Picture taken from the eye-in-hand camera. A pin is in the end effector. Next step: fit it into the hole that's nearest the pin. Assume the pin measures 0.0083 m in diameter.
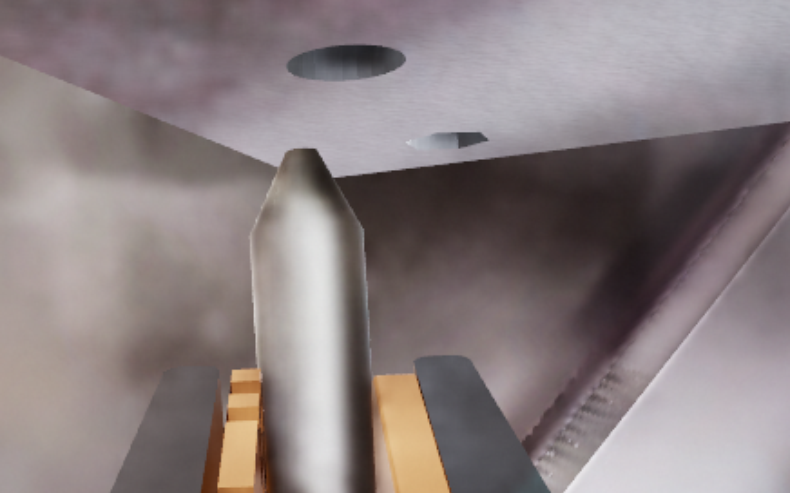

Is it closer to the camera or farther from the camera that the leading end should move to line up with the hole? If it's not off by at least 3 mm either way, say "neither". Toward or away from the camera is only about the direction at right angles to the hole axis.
neither

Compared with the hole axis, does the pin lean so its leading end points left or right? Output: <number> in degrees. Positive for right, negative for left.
-1

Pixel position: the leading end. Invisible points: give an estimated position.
(301, 151)

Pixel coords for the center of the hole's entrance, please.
(345, 63)

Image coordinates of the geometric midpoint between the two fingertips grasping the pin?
(319, 460)

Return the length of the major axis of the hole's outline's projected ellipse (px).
120 px

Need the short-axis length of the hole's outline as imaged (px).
36 px

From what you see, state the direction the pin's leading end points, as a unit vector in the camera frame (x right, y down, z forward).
[-0.06, -1.00, 0.03]

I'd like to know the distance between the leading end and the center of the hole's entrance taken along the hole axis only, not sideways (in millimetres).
7 mm

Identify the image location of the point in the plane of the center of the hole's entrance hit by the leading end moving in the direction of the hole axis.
(297, 57)
